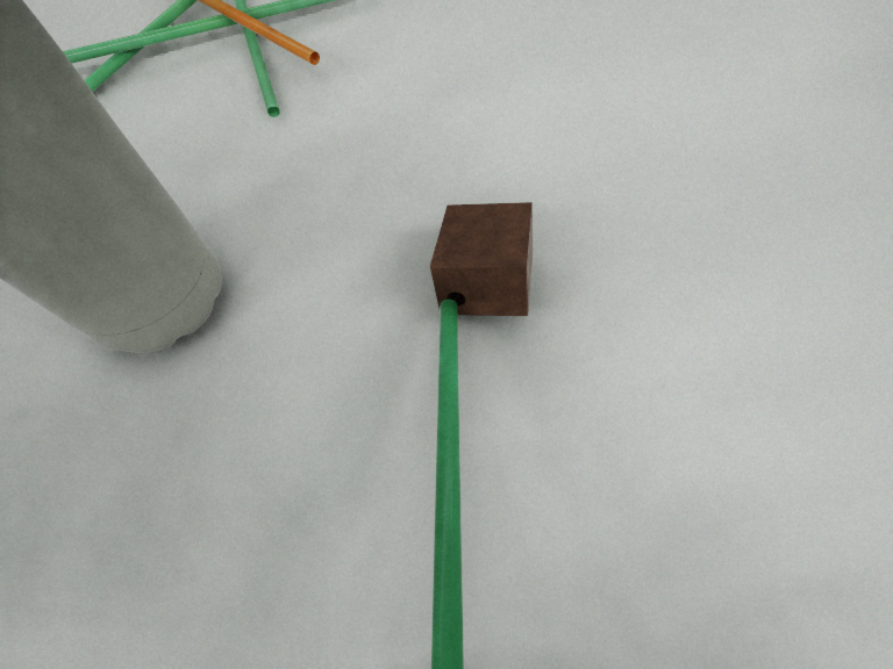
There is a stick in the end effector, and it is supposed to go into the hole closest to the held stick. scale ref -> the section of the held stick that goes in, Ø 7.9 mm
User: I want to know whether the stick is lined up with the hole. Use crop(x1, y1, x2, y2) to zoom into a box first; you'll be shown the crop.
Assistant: crop(400, 270, 520, 390)
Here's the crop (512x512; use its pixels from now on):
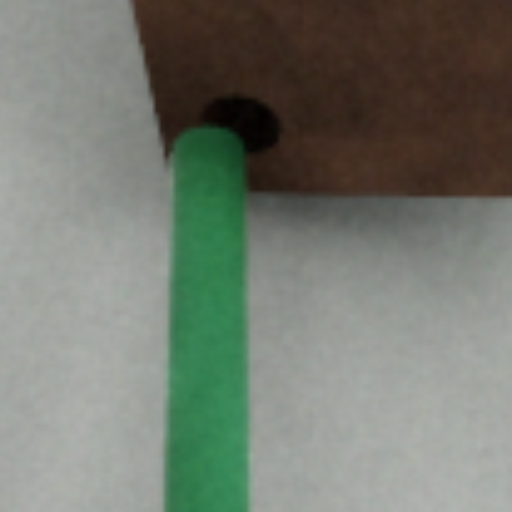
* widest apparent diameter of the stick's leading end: 74 px
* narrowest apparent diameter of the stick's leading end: 57 px
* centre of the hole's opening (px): (240, 125)
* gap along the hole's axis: 1.7 mm
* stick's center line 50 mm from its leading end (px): (209, 508)
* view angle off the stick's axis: 38°
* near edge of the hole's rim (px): (246, 96)

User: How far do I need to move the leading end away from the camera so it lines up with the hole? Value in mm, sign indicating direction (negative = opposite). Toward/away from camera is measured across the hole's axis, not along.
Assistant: -3.6

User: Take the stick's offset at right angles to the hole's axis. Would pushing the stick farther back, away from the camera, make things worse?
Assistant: Yes
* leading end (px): (208, 154)
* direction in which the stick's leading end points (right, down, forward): [0.00, -0.67, 0.75]
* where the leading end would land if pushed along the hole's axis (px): (210, 143)

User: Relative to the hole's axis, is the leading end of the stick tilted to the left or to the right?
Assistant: left

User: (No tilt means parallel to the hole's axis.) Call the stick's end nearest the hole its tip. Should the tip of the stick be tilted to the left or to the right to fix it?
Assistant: The tip should be tilted to the right.
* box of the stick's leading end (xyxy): [171, 125, 245, 183]
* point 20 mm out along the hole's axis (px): (209, 265)
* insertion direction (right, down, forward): [0.16, -0.74, 0.65]

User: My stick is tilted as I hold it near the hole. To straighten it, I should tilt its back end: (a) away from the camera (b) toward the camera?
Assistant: a
